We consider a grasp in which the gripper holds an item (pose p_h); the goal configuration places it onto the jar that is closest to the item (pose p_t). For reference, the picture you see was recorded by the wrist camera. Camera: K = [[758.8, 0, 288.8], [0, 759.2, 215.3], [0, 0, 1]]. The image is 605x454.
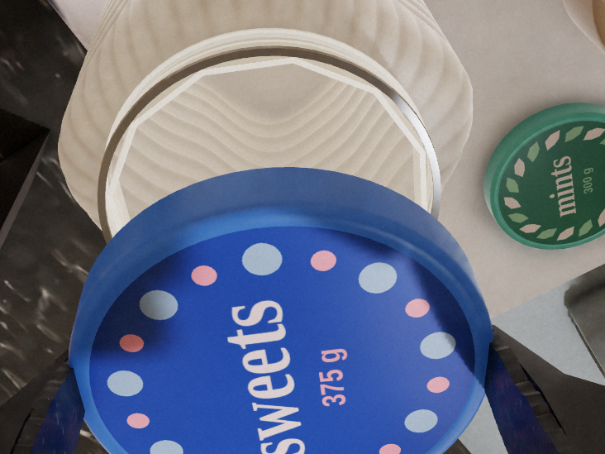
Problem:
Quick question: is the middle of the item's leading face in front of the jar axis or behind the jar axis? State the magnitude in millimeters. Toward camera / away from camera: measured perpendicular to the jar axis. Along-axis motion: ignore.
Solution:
12 mm behind
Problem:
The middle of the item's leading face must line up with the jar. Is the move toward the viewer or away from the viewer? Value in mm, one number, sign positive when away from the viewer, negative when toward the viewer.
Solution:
-12
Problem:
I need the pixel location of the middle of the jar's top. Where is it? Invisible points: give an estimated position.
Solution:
(271, 211)
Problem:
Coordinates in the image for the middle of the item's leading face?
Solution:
(281, 341)
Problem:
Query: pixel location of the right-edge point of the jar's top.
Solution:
(442, 199)
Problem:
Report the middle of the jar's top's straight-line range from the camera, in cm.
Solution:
18.9 cm
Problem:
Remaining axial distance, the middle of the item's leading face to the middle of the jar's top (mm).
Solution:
35 mm
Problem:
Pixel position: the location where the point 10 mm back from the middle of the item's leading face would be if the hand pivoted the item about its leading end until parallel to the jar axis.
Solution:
(284, 374)
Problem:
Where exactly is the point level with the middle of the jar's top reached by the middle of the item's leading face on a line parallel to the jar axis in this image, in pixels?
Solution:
(274, 249)
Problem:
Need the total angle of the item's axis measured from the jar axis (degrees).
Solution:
1
